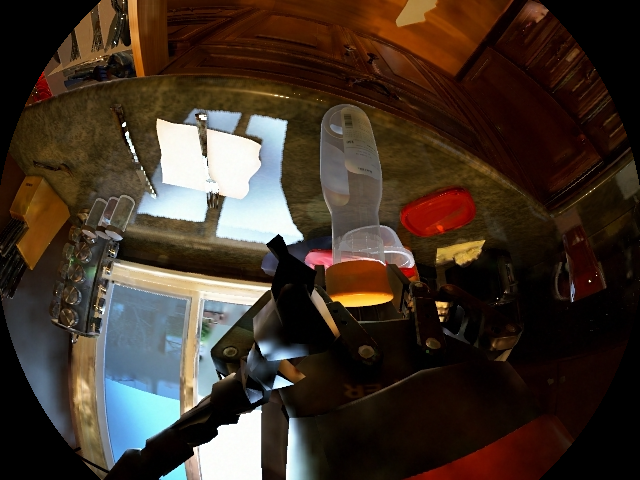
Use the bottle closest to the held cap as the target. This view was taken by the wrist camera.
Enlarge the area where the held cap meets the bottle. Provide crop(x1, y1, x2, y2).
crop(310, 240, 410, 340)
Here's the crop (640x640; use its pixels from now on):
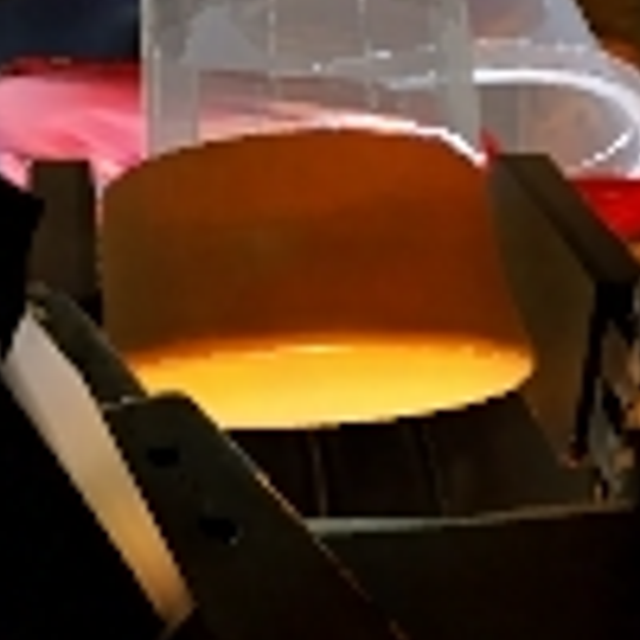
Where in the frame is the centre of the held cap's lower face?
(293, 195)
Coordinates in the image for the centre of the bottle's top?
(314, 178)
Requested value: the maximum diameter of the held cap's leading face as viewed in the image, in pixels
384
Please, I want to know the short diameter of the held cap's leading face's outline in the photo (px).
117
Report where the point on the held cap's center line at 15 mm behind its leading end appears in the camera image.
(300, 320)
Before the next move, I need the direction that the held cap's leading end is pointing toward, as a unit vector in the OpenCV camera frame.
[0.00, -0.90, 0.43]
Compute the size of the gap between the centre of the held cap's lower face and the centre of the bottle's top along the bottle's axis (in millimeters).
3
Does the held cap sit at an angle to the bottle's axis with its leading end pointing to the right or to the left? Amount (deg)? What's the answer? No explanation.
1° left
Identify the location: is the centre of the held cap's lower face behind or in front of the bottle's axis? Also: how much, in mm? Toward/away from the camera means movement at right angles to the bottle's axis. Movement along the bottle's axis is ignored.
Can't tell exactly from this view: probably between 10 mm in front and 1 mm behind. I'd look again from closer, or from another side.
